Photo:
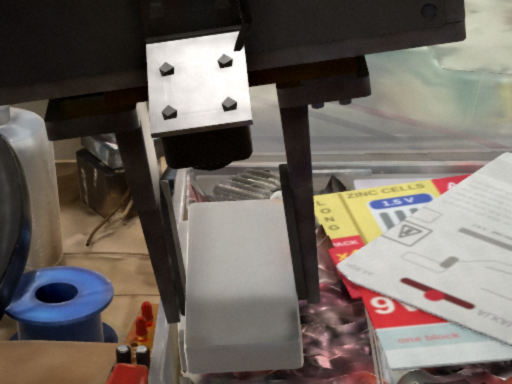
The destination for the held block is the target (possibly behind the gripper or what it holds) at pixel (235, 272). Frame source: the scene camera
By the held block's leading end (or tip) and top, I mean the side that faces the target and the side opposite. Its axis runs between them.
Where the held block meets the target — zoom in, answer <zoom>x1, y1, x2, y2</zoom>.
<zoom>110, 104, 390, 384</zoom>
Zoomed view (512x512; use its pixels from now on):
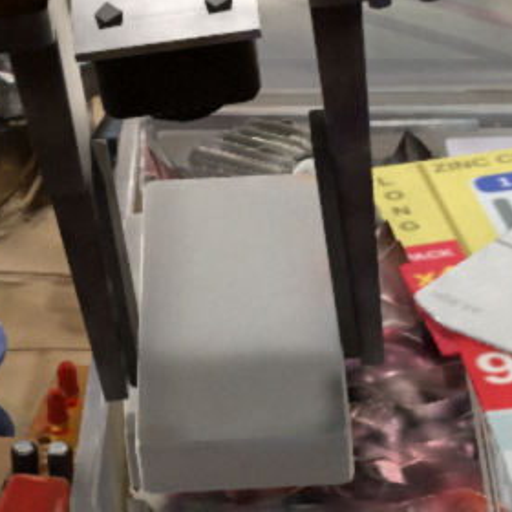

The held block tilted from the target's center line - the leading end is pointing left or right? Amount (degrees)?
0°

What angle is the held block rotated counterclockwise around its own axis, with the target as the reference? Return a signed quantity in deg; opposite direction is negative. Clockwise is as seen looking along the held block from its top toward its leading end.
-1

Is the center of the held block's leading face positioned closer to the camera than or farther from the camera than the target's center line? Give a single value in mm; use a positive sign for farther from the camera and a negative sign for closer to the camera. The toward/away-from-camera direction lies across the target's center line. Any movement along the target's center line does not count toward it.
-30.1

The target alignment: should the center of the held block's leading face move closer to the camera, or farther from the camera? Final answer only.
Farther

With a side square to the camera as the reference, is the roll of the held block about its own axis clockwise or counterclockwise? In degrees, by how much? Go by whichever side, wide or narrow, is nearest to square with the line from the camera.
1° clockwise

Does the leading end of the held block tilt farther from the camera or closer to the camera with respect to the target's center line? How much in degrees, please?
4° farther

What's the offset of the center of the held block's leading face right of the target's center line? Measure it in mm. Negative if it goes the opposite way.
2.3

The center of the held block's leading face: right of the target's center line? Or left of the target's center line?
Right

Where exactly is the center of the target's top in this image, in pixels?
(230, 307)

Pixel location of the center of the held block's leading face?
(243, 344)

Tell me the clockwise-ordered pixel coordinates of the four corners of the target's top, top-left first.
(121, 208), (326, 199), (355, 422), (118, 434)

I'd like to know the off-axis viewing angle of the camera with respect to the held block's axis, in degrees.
56

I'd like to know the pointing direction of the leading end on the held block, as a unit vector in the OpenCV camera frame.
[0.04, 0.86, 0.51]

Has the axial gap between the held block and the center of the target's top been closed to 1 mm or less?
No

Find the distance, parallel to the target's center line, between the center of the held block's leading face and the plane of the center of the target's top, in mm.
9.7 mm

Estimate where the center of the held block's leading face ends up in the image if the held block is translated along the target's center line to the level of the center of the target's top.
(245, 391)
